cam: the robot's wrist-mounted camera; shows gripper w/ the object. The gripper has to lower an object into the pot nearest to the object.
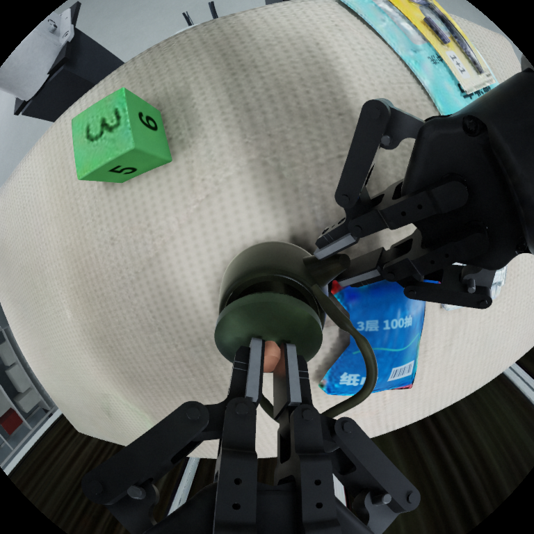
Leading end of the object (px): (268, 326)
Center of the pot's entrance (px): (271, 322)
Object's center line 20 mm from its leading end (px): (268, 349)
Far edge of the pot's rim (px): (266, 360)
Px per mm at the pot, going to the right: 1.4
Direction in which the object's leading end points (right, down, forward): [0.02, -0.50, 0.86]
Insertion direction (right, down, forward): [0.07, -0.25, 0.97]
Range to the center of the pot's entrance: 16.3 cm
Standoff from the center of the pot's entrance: 12.9 mm
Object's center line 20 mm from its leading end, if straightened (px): (266, 342)
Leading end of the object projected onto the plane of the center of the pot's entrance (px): (269, 317)
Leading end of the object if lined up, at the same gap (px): (270, 331)
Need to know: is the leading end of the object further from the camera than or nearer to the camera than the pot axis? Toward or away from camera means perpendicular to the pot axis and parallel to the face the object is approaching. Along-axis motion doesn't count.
Nearer
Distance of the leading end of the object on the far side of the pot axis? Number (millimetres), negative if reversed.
-4.1
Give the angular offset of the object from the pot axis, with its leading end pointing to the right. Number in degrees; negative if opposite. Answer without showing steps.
-4
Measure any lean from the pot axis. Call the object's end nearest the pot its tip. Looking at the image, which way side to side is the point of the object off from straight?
Left
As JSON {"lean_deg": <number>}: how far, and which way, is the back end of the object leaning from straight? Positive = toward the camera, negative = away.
{"lean_deg": -16}
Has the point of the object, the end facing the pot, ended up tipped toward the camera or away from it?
Toward the camera
